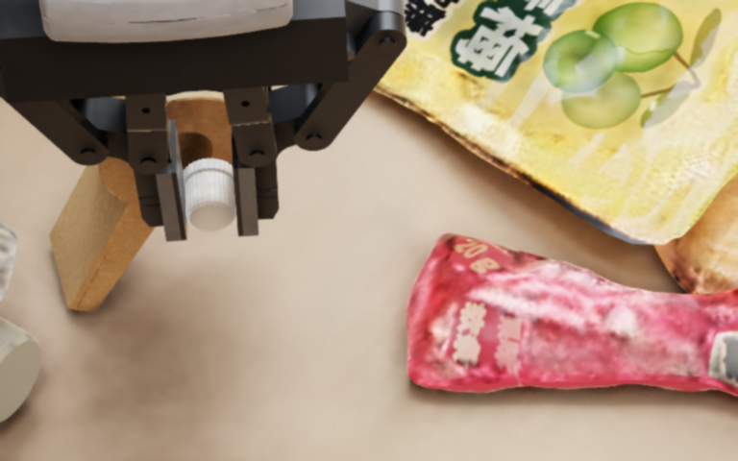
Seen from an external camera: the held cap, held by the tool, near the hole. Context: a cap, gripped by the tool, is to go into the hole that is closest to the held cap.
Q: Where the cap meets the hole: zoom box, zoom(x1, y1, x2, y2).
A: zoom(90, 100, 260, 270)
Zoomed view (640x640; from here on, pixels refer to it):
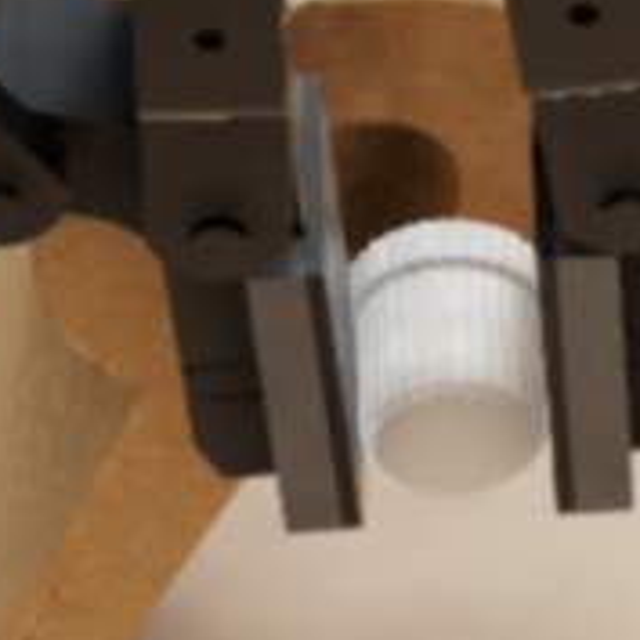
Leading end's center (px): [446, 279]
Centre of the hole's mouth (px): [339, 206]
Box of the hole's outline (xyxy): [218, 121, 461, 290]
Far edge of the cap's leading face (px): [465, 343]
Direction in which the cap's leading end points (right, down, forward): [-0.06, -0.80, 0.60]
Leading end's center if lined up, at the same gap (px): [378, 331]
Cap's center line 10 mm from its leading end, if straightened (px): [474, 366]
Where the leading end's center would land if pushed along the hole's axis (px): [407, 154]

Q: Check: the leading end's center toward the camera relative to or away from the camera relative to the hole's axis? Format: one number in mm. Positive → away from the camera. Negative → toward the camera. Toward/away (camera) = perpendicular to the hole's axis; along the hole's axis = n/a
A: -4.1

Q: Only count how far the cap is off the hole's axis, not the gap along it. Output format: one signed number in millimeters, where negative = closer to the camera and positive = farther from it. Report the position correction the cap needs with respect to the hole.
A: 4.1

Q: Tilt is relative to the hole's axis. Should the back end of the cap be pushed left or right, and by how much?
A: Right, 12.1°

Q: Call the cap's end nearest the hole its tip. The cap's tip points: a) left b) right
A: b
